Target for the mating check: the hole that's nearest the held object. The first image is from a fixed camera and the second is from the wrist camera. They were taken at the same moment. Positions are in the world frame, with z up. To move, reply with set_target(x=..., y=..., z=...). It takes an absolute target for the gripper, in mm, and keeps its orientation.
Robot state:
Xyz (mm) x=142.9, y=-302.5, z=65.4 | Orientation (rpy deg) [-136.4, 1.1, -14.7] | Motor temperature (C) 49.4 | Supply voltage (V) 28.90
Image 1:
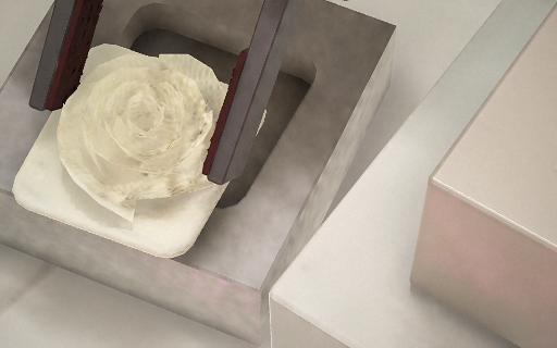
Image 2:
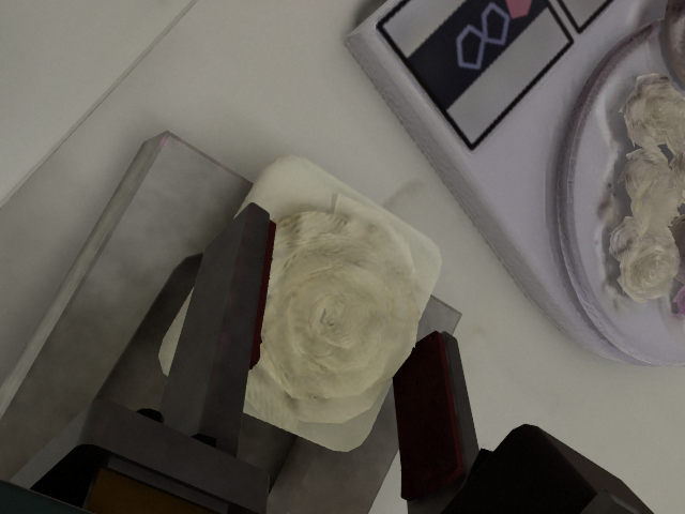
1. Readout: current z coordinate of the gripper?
65.4

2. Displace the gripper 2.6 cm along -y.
set_target(x=142.9, y=-328.5, z=65.4)
